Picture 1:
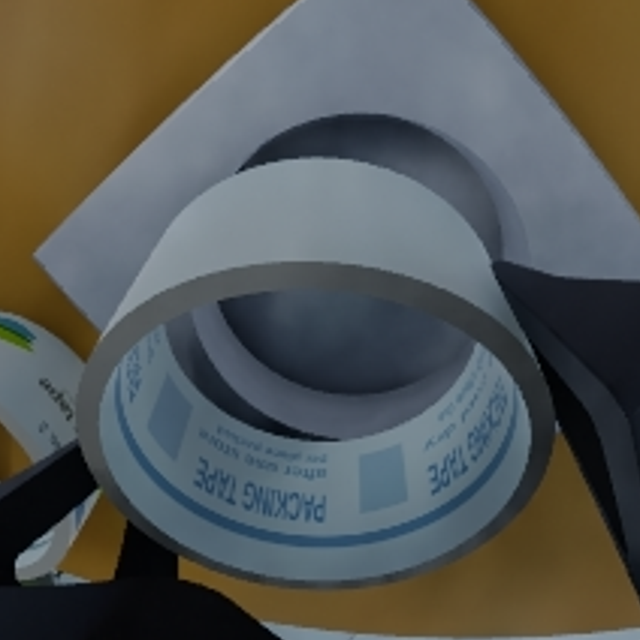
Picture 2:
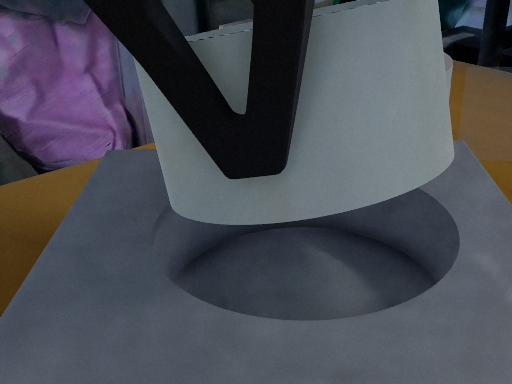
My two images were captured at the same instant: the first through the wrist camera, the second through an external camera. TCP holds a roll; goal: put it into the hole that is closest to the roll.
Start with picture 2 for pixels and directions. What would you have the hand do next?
Swing the roll's rear end 10° right and 9° towards the camera, pivoting on its leading end. Shift the roll 1.8 mm left and 11.7 mm towards the camera. Then slide it straight in.
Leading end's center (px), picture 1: (320,329)
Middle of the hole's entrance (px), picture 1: (361,290)
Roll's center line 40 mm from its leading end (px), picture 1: (313,452)
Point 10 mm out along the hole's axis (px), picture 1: (363,302)
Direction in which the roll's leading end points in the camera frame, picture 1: [0.02, -0.34, 0.94]
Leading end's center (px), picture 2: (307,170)
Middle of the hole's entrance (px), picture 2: (302,224)
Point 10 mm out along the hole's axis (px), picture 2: (301,193)
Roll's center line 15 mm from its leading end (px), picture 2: (298,122)
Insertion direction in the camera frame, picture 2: [0.04, 0.89, 0.45]
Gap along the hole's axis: 12.1 mm
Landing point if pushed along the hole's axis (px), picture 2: (307,205)
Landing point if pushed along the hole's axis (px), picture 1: (321,312)
